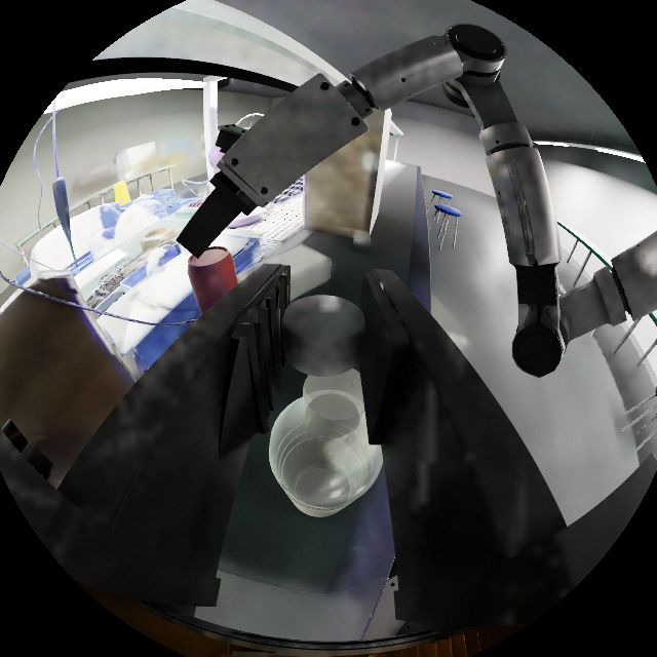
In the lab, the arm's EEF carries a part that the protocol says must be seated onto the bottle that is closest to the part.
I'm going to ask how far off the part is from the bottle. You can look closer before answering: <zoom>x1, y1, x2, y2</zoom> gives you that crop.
<zoom>200, 300, 370, 470</zoom>
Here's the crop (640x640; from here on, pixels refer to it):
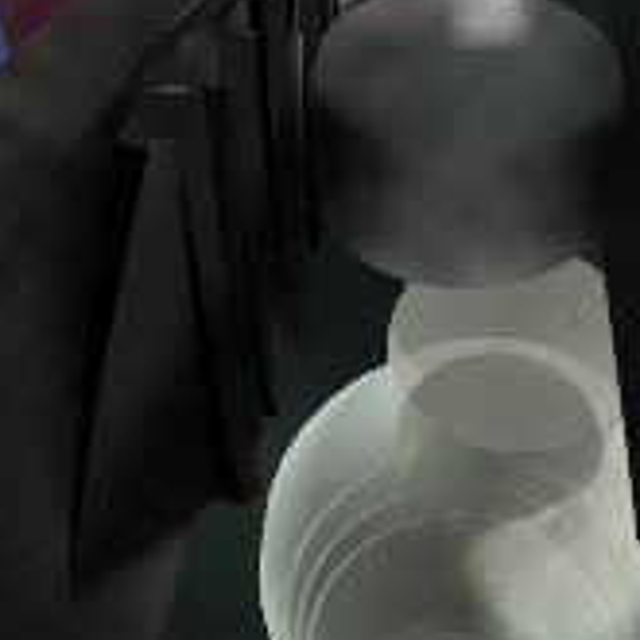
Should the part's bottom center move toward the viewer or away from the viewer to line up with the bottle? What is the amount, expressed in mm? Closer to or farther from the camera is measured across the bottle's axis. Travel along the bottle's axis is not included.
toward, 9 mm
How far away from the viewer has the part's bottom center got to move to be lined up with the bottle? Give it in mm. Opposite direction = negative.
-9
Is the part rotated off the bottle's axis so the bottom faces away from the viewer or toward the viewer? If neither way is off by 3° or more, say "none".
toward
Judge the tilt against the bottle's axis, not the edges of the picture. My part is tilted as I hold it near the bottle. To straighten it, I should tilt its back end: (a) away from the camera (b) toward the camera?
b
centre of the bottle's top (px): (515, 339)
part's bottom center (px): (461, 190)
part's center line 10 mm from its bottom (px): (466, 96)
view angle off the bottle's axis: 32°
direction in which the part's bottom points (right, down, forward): [-0.05, 0.80, 0.60]
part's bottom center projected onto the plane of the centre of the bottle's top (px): (458, 249)
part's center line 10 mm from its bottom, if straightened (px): (466, 106)
